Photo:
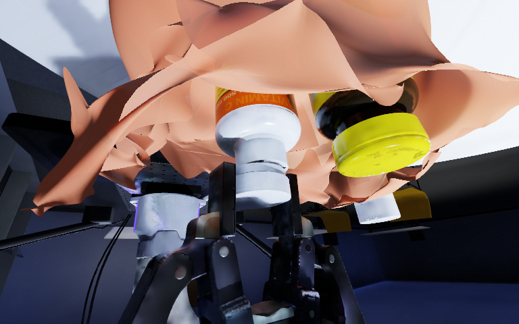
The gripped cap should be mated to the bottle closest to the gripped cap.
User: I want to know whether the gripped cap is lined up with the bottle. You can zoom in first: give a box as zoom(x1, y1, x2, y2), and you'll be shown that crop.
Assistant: zoom(170, 110, 290, 230)
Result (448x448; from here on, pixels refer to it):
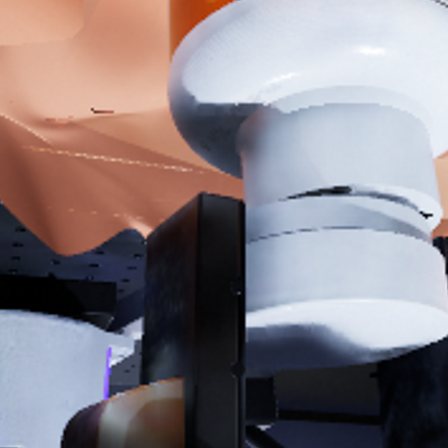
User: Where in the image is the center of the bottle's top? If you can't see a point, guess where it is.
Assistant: [344, 226]
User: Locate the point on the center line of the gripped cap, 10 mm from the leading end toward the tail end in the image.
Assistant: [323, 300]
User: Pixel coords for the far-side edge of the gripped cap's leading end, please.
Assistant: [324, 278]
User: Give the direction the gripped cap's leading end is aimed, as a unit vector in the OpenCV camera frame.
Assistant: [-0.08, -0.90, 0.42]
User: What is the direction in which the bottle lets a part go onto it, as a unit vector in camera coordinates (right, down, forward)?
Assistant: [-0.10, -0.91, 0.41]
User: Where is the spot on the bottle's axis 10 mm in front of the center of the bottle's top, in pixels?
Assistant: [350, 284]
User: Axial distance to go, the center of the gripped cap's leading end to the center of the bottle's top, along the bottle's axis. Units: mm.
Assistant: 1.7 mm
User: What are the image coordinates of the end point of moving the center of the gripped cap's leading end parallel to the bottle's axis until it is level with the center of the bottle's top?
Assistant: [318, 233]
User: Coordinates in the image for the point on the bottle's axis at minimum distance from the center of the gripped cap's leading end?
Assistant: [345, 236]
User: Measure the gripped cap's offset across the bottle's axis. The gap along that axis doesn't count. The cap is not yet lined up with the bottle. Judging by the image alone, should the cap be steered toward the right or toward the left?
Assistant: Toward the right
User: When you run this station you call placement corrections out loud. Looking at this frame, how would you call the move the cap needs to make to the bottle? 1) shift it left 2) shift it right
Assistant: 2
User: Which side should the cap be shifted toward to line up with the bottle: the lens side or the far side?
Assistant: the lens side
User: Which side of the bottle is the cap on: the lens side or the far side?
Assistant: the far side
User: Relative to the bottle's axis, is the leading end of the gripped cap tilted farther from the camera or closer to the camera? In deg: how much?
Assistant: 1° farther
